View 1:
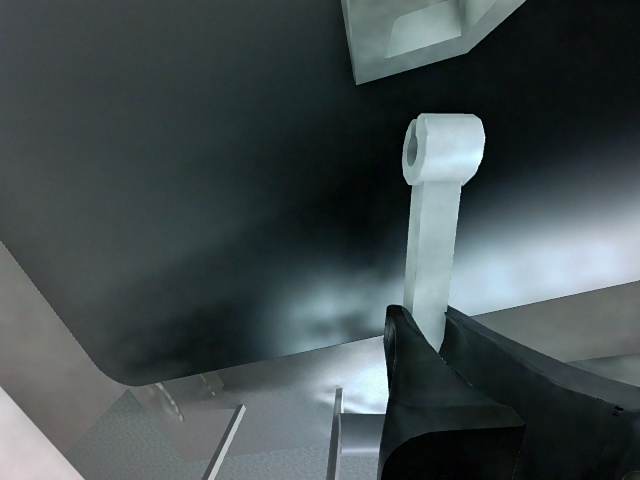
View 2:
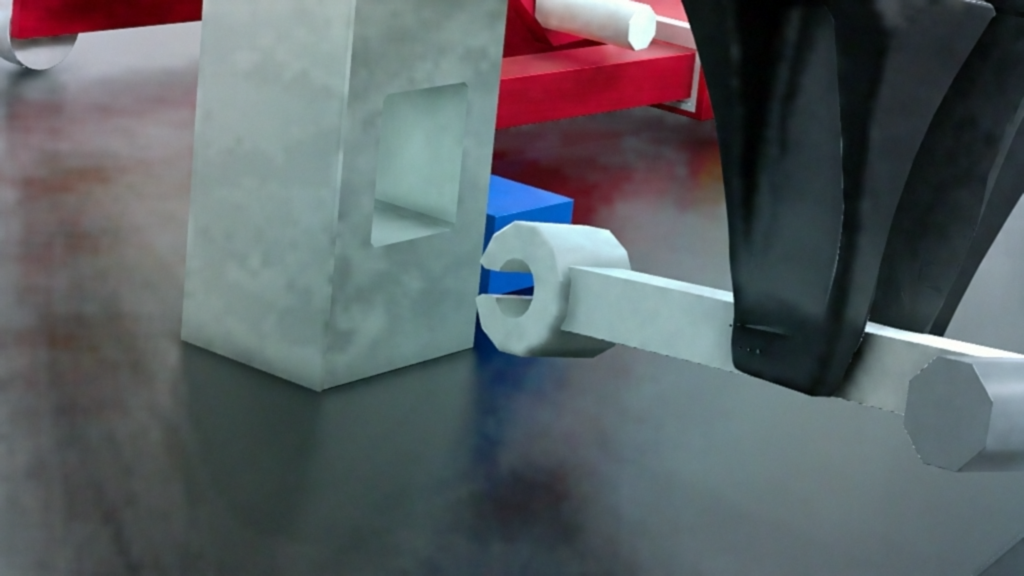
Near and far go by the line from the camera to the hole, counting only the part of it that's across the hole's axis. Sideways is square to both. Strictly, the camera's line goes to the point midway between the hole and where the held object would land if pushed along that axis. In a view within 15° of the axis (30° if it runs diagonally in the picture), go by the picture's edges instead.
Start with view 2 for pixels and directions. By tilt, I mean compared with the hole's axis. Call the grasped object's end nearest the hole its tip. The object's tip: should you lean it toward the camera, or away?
toward

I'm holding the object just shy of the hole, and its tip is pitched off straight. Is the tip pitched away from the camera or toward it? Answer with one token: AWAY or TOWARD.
AWAY

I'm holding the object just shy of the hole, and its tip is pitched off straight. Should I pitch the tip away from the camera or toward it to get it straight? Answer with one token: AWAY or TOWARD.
TOWARD

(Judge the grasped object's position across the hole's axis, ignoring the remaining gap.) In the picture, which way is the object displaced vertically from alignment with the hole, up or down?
Down

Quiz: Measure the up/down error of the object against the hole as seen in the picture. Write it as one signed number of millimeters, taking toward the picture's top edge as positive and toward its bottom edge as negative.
-16.4 mm

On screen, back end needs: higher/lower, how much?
Lower, 3°

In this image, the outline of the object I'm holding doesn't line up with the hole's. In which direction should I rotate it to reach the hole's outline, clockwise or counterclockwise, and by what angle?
Counterclockwise, 9°.

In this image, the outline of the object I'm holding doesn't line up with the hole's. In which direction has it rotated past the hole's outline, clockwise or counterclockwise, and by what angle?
Clockwise, 9°.

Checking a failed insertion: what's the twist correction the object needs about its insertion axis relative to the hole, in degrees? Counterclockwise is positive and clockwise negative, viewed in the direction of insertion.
9°

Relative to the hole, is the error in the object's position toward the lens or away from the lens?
Away from the lens
